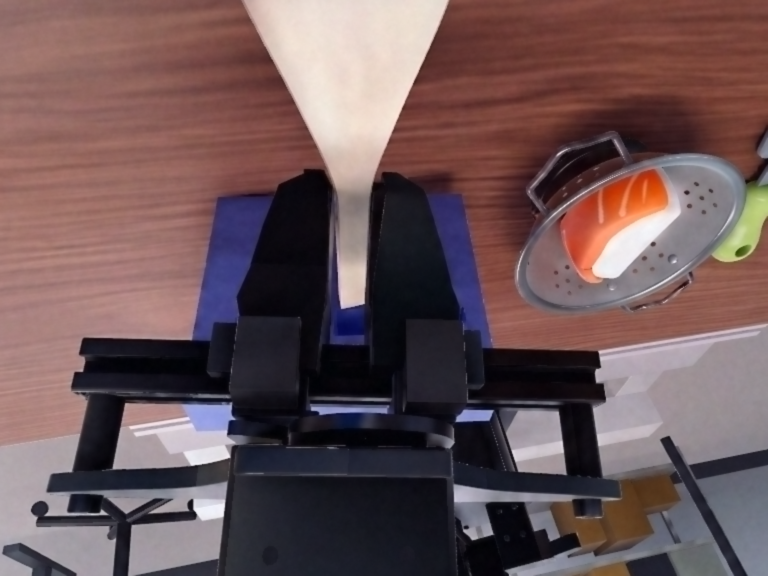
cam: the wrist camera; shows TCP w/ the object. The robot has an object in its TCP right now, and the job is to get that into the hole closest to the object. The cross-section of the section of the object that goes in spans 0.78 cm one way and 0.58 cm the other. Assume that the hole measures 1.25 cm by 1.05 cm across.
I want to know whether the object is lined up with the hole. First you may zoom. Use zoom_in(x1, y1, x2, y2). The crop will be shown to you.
zoom_in(270, 200, 440, 370)
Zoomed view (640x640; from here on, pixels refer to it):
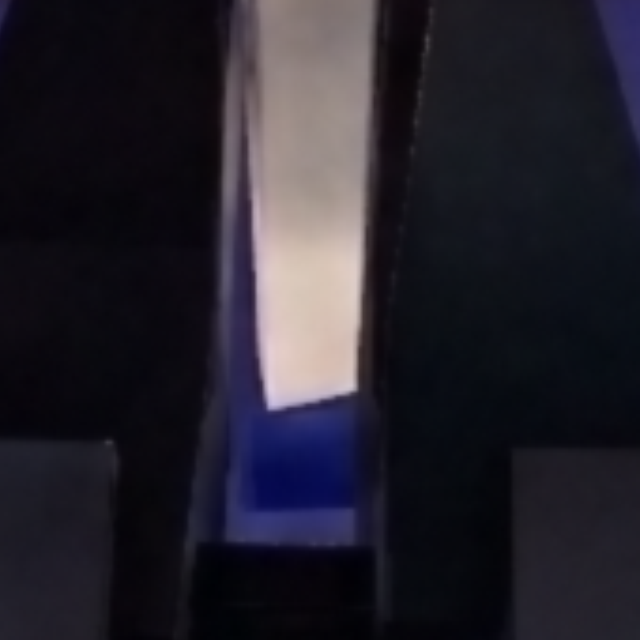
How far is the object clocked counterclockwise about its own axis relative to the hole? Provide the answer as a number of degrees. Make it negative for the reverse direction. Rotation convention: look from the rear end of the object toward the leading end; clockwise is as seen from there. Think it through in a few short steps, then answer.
Across its leading end, its midline runs from x=263, y=381 to x=350, y=368
Matched to the hole, that would run from x=262, y=376 to x=351, y=374
So it's rolled about 8° counterclockwise
Final answer: +8
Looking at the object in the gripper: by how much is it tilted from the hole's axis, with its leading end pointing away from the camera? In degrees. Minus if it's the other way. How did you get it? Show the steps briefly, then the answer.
If it were straight, the object would be seen about 37° from end-on
It's seen about 22° from end-on
Its rear end leans 37 - 22 = 15° closer to the camera, so its leading end points farther from the camera
Final answer: +15
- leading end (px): x=306, y=375
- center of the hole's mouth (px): x=307, y=460
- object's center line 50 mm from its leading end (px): x=298, y=69
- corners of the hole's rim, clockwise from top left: x=237, y=413, x=375, y=410, x=380, y=507, x=237, y=511
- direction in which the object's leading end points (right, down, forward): [-0.04, 0.40, 0.91]
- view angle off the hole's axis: 34 deg
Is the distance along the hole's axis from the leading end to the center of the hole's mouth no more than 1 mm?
no
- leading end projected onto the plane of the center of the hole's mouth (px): x=308, y=460
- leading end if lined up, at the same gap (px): x=306, y=374
